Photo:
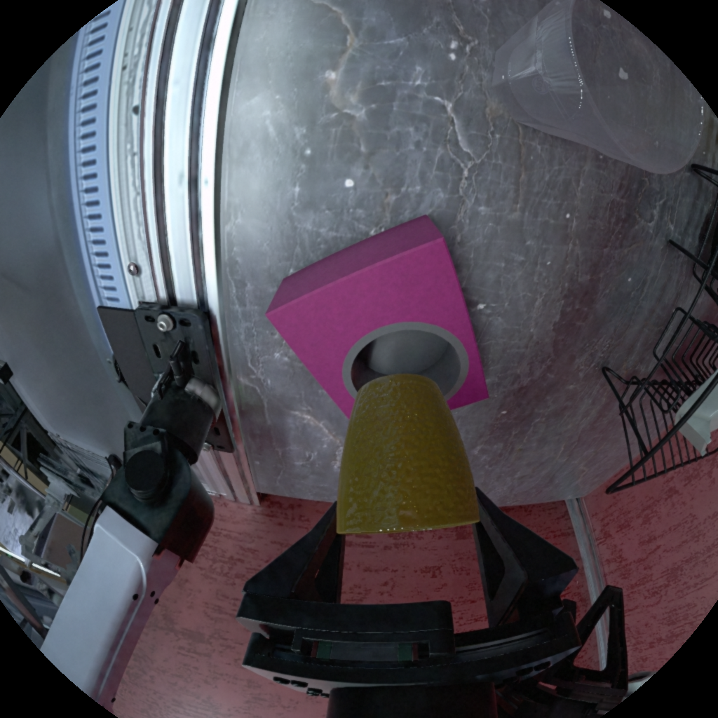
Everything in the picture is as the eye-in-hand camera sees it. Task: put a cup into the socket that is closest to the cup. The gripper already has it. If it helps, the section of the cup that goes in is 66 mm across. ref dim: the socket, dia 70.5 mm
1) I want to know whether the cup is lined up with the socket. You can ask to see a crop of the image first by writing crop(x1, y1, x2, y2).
crop(220, 280, 520, 580)
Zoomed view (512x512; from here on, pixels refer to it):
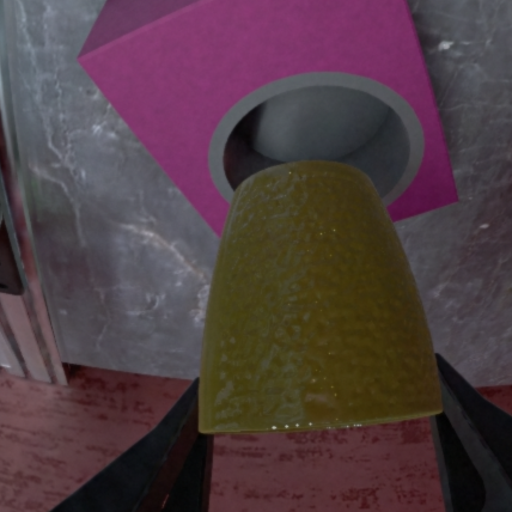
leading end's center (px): (303, 195)
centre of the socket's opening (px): (317, 162)
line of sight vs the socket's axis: 45°
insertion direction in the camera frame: [0.02, -0.66, 0.75]
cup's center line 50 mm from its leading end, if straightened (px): (313, 321)
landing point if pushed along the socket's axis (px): (300, 165)
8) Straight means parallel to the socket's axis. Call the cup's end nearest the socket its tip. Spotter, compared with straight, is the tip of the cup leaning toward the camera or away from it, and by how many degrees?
Toward the camera, 15°
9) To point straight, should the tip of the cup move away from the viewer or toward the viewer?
away
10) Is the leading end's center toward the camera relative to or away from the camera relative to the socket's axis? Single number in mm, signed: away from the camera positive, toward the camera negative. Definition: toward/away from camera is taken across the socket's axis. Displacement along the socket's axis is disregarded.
1
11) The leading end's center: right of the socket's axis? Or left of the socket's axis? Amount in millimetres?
left, 7 mm
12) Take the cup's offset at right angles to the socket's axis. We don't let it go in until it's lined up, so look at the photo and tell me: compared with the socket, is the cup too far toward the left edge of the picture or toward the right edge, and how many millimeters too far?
Toward the left edge, 7 mm
